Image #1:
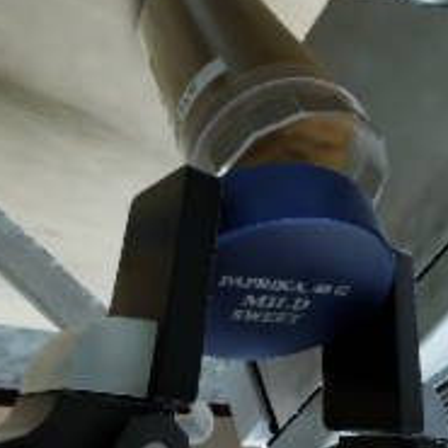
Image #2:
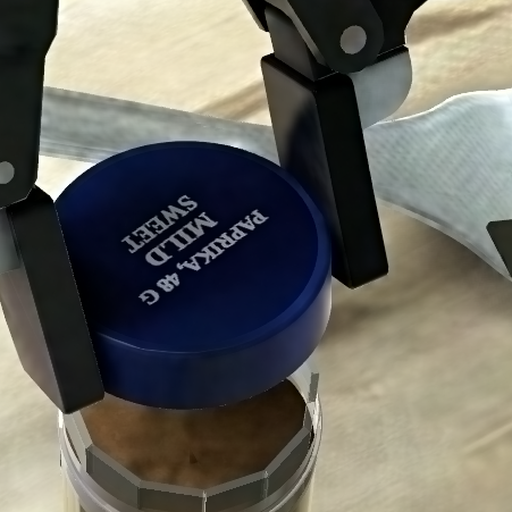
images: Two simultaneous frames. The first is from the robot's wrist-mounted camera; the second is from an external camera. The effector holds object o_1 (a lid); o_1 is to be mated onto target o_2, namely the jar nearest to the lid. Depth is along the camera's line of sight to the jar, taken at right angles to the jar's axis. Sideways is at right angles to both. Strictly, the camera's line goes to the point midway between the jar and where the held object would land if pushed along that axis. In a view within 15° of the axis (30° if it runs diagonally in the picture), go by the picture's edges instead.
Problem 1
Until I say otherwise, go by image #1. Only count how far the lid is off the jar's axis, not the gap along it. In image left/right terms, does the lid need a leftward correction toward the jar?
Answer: No

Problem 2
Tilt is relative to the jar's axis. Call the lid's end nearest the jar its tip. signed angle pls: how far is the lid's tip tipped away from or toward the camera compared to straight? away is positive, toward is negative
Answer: -3°

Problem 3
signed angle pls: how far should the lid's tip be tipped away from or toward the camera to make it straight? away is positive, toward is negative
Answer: +3°

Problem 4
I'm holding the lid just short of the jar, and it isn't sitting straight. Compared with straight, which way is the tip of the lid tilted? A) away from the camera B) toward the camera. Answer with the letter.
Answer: B

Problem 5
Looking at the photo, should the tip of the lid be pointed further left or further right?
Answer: It should be pointed further left.

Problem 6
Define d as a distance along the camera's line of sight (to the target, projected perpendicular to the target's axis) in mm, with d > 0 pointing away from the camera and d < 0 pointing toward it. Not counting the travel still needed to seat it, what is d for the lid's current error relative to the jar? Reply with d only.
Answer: 2

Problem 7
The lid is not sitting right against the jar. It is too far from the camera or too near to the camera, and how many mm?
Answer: Too far from the camera, by 2 mm.
